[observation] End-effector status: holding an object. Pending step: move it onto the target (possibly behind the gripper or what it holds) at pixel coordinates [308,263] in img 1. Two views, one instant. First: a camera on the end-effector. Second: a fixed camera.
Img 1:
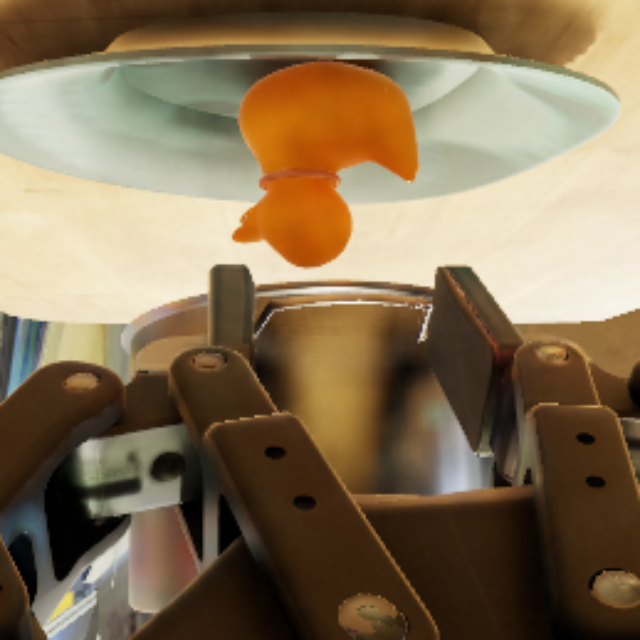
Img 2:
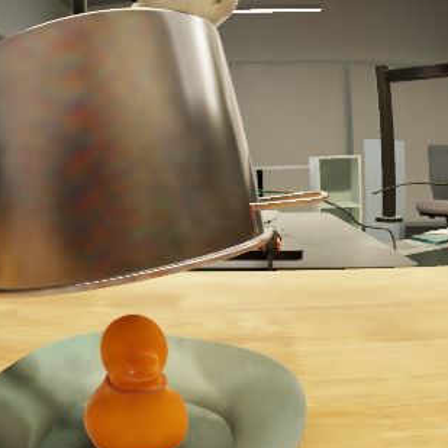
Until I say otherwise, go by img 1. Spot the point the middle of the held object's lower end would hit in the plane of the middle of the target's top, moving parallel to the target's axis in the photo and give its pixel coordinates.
(307, 262)

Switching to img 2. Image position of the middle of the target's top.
(131, 318)

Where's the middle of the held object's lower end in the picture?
(127, 261)

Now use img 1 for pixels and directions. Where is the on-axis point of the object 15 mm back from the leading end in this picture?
(310, 395)

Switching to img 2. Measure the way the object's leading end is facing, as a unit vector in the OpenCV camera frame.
[0.20, 0.98, 0.04]

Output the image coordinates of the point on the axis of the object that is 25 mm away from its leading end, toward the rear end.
(112, 187)

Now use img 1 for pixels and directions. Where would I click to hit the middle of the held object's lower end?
(308, 338)

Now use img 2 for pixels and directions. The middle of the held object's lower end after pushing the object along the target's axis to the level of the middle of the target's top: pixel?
(130, 318)

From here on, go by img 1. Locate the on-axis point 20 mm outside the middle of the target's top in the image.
(309, 339)

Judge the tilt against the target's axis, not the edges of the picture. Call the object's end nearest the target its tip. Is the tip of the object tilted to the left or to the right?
The tip is tilted to the left.

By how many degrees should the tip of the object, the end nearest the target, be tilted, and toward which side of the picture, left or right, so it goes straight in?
2.2° to the right

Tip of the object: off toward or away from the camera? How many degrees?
Away, 9.5°
